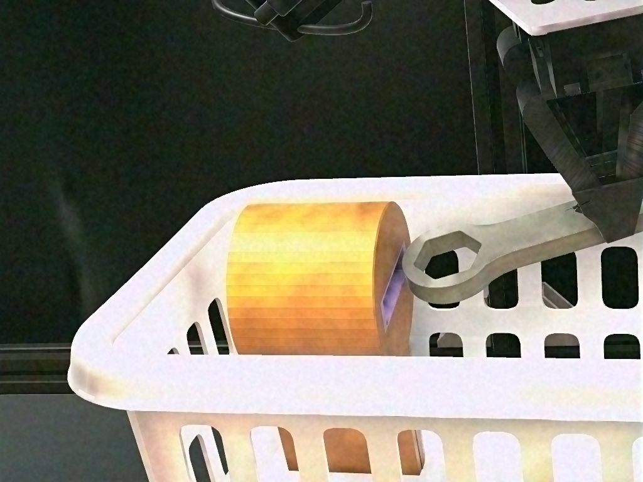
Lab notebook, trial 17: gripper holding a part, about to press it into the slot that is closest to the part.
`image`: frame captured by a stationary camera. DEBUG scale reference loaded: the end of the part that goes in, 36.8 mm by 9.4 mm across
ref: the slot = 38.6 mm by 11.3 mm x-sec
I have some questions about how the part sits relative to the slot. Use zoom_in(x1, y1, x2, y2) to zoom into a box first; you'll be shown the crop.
zoom_in(273, 40, 643, 410)
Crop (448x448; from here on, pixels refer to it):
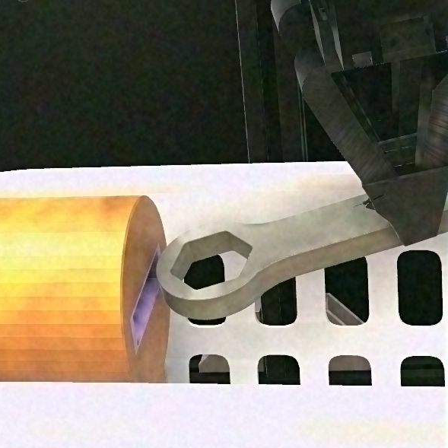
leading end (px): (160, 285)
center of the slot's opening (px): (147, 297)
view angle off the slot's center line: 76 degrees
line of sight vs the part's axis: 85 degrees
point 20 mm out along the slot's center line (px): (208, 297)
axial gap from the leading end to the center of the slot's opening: 2.1 mm
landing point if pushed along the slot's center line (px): (153, 285)
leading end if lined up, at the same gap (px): (154, 297)
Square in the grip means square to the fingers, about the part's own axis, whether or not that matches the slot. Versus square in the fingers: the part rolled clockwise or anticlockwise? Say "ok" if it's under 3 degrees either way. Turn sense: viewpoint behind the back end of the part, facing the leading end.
anticlockwise
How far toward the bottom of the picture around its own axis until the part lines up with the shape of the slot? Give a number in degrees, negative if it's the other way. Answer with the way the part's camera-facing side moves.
-10
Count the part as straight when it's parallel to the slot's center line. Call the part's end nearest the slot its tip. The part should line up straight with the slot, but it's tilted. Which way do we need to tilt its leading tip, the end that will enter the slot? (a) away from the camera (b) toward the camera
a
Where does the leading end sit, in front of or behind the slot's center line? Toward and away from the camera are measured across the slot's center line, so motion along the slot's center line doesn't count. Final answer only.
behind
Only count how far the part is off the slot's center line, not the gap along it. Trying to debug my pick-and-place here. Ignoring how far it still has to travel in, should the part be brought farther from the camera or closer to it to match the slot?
Closer
